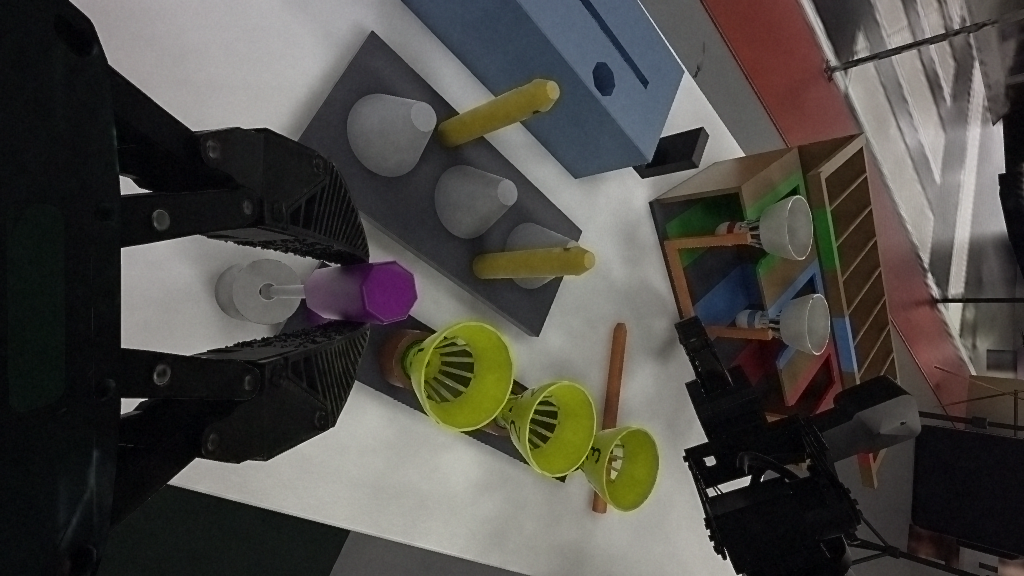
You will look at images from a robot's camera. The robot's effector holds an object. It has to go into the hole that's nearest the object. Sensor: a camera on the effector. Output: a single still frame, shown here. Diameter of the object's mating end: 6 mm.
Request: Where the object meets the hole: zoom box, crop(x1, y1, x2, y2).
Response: crop(220, 230, 320, 330)
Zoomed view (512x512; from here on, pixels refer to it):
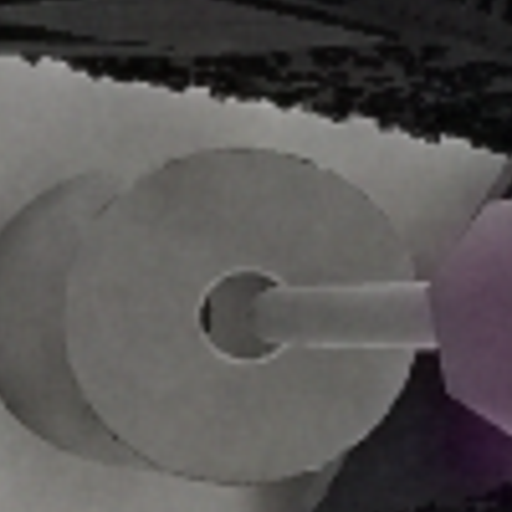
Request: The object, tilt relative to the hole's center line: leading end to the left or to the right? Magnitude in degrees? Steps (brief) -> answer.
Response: Leading end at (274, 315)
50 mm back along its center line: (427, 316)
If it were straight, that would be at (433, 316)
The difference has a component of 6.0 px to the left
At about 11.33 px/mm, that's 6.0 / 11.33 = 0.5 mm
Its tail end leans asin(0.5 / 50) = 1° that way, so its leading end points to the right
Final answer: Right, 1°
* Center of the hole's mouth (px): (248, 316)
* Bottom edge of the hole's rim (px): (247, 359)
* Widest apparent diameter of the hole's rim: 93 px
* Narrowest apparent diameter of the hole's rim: 86 px
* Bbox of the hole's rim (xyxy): [201, 272, 293, 359]
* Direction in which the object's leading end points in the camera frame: [-0.63, 0.00, 0.78]
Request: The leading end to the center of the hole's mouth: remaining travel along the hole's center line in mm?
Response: Hard to tell from nearly end-on: about 6 to 39 mm. A side view would settle it.
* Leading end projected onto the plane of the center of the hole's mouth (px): (232, 315)
